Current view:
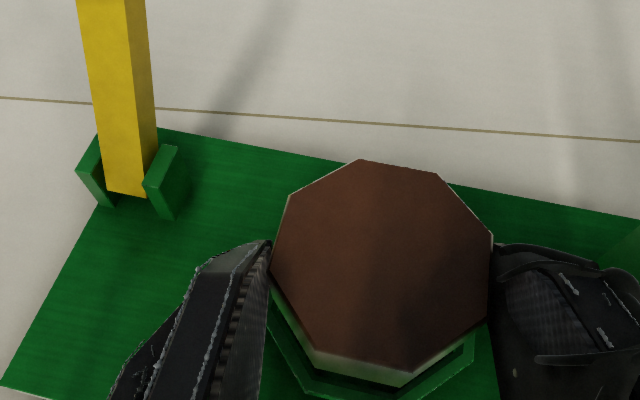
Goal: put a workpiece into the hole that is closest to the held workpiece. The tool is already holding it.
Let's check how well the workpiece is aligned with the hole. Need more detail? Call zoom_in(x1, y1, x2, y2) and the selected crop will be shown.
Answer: zoom_in(80, 30, 450, 400)
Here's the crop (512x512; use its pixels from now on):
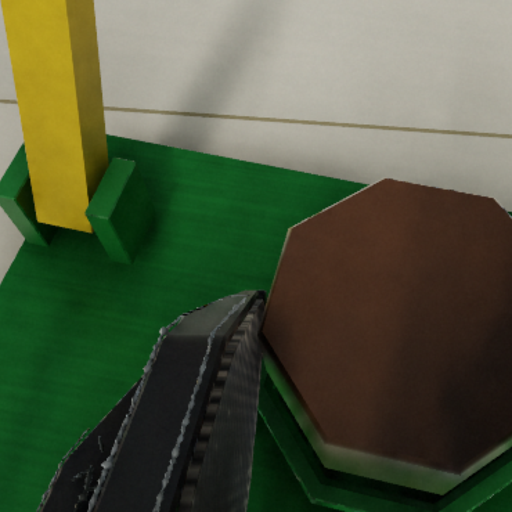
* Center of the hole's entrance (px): (403, 364)
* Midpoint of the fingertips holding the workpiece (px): (410, 304)
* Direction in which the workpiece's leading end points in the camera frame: [0.00, 0.50, 0.87]
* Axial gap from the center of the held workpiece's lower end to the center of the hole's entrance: 12.6 mm
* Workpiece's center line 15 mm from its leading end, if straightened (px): (416, 312)
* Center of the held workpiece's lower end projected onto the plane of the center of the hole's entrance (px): (399, 374)

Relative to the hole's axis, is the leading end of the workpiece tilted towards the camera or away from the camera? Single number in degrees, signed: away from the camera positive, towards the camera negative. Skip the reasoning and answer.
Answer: 1

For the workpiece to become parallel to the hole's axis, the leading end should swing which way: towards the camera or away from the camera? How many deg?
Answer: Towards, 1 degree

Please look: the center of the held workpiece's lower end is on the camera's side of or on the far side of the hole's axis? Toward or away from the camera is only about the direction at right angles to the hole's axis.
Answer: Camera's side

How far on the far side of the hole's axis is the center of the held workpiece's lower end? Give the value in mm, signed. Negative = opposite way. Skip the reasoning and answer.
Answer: -2.1
